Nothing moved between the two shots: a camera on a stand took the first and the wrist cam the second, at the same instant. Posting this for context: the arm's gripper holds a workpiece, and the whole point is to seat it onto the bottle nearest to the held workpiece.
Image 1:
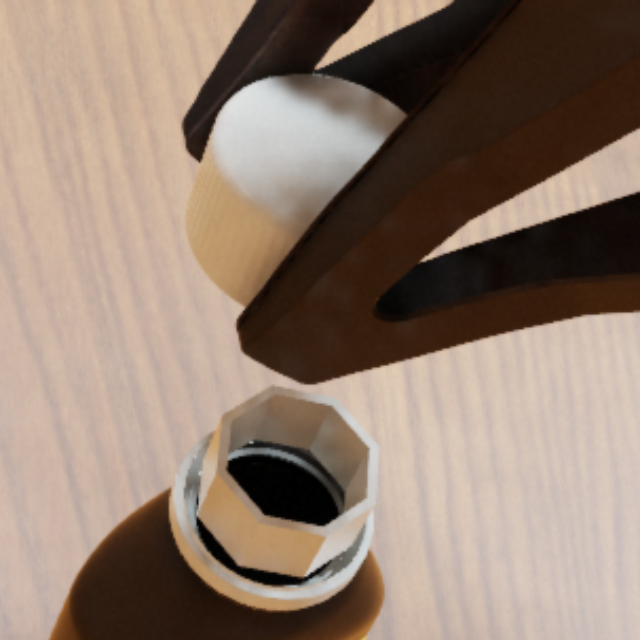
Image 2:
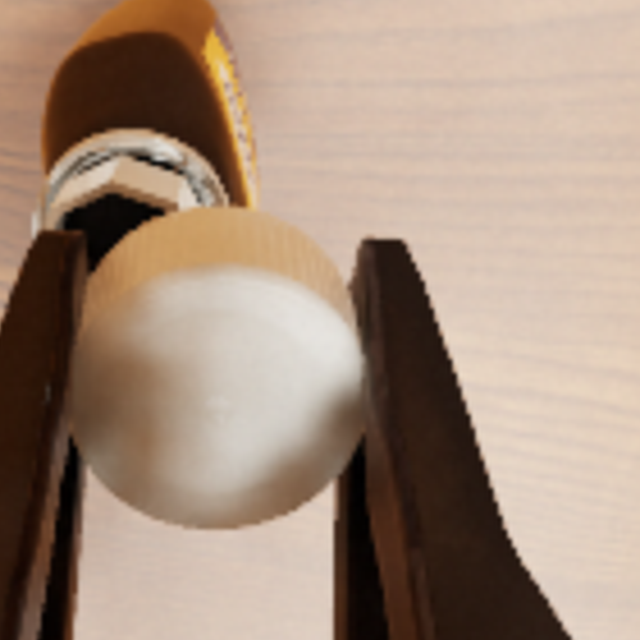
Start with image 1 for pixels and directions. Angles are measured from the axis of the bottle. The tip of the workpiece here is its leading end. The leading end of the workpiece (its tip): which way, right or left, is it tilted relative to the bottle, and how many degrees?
Right, 1.7°

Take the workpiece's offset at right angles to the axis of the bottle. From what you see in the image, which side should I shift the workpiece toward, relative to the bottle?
The right

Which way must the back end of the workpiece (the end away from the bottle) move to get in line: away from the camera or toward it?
Toward it

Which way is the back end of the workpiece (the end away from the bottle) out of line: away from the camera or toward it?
Away from the camera

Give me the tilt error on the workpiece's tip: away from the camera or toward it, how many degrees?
Toward the camera, 3.1°

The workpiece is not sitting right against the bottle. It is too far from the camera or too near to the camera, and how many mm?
Too far from the camera, by 9.5 mm.
